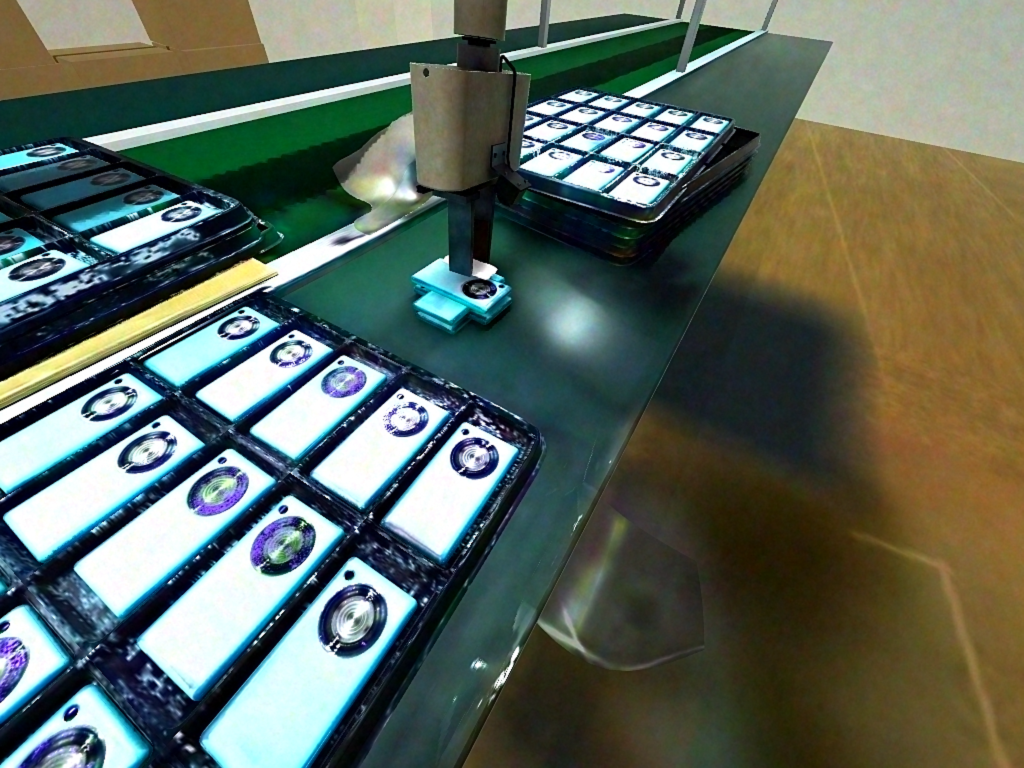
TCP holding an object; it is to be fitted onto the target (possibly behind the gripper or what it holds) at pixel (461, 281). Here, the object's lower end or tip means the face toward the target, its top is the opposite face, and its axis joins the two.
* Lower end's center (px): (469, 266)
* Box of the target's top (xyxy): [410, 256, 511, 309]
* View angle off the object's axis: 64°
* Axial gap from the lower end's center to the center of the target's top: 11.0 mm
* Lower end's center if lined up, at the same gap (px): (460, 272)
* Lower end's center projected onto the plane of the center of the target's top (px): (470, 275)
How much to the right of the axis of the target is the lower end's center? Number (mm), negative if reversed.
+10.5
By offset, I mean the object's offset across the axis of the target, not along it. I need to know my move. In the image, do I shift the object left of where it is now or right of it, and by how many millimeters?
Left of it, 10.5 mm
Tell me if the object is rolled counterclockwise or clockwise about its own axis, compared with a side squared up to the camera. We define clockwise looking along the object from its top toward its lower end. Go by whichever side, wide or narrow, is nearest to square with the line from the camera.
Clockwise
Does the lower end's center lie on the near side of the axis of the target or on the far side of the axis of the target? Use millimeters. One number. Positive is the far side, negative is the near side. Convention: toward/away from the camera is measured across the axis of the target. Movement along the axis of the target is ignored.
+11.7
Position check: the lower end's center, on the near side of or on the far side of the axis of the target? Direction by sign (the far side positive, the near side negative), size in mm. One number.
+11.7
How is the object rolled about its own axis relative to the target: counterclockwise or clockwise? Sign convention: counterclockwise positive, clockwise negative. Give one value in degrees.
+6
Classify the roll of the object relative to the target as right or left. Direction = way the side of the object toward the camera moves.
Right
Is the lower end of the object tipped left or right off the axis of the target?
Left
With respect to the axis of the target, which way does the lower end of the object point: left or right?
Left
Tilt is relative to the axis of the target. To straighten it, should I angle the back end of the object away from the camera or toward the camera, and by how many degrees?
Toward the camera, 5 degrees
